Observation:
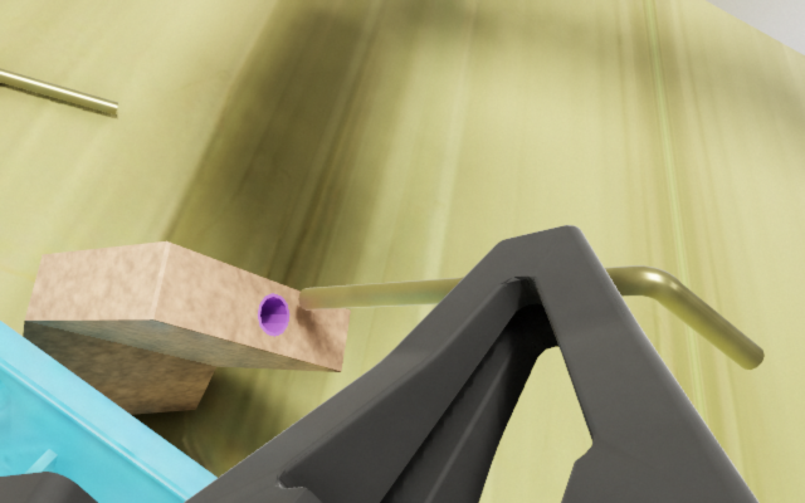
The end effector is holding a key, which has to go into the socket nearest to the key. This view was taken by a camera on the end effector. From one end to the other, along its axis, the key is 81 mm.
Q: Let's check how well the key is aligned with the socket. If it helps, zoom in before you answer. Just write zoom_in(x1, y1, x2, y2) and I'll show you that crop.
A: zoom_in(200, 190, 400, 390)
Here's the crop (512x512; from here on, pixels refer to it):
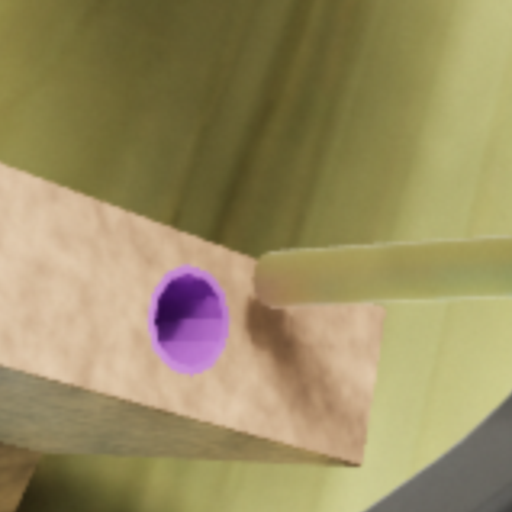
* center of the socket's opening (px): [189, 320]
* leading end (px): [272, 279]
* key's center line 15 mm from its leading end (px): [418, 272]
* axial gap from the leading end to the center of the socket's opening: 3.6 mm
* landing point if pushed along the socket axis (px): [239, 280]
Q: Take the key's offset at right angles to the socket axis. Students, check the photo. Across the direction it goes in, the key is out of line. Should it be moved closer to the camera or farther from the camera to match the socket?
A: Closer
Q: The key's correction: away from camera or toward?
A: Toward the camera.
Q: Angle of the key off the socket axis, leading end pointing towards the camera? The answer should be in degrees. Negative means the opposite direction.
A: 0
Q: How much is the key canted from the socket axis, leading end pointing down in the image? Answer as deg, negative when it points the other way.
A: 1
